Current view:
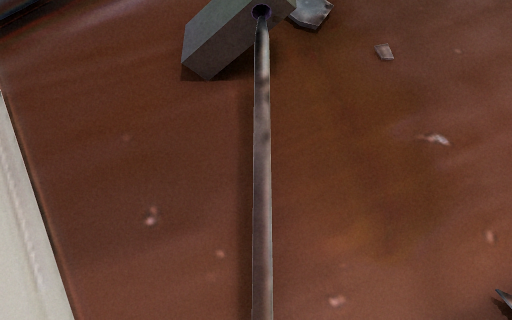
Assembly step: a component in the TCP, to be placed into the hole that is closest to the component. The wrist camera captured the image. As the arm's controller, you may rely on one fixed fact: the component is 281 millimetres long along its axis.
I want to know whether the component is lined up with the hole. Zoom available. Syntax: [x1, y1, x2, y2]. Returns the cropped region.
[210, 0, 310, 100]
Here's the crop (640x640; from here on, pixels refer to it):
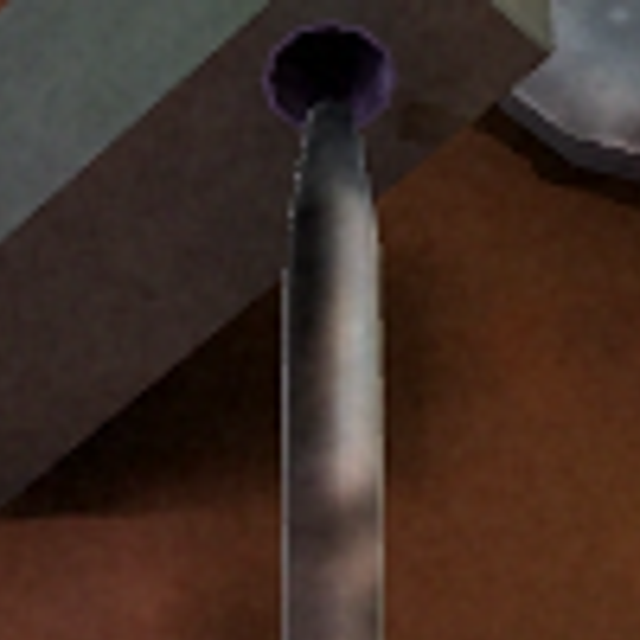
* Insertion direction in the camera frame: [-0.01, -0.78, 0.62]
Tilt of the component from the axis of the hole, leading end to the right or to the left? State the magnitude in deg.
0°
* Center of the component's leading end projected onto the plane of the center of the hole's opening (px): (330, 83)
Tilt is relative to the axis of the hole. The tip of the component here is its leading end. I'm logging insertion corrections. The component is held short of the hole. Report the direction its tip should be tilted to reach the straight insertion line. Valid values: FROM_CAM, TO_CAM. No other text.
FROM_CAM
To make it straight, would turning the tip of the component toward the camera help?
No
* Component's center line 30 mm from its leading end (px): (343, 451)
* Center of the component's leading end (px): (331, 117)
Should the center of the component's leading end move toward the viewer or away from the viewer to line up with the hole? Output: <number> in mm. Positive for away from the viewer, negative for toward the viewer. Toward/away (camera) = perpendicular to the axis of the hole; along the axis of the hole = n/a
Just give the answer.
-0.4
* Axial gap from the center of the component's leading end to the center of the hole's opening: 3.7 mm
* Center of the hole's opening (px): (329, 79)
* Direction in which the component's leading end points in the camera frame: [-0.02, -0.84, 0.55]
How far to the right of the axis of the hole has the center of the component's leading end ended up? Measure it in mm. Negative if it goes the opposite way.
0.0
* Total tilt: 5°
